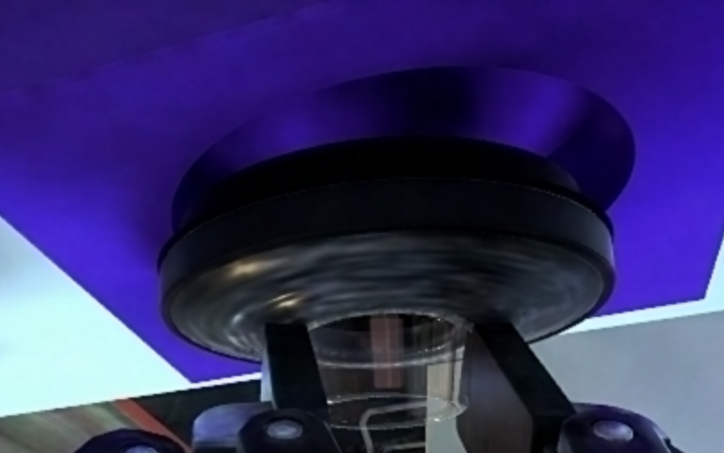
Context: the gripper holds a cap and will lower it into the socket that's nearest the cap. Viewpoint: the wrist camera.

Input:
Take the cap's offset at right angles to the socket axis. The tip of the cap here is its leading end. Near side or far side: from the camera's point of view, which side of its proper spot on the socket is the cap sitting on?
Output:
Near side

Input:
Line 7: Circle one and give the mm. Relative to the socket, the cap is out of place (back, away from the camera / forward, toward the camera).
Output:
Forward, toward the camera, 4 mm

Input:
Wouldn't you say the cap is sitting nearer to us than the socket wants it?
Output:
Yes

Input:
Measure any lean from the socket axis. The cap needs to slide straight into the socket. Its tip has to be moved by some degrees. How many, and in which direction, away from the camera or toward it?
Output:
4 degrees, away from the camera.

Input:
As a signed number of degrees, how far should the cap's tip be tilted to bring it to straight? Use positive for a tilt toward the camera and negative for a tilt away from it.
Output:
-4°

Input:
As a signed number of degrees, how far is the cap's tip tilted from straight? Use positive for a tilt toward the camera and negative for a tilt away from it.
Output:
+4°

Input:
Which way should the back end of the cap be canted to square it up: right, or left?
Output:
It should be canted right.

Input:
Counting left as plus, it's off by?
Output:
4 mm

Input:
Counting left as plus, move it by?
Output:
-4 mm

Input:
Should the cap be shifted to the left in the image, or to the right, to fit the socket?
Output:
It should be shifted to the right.
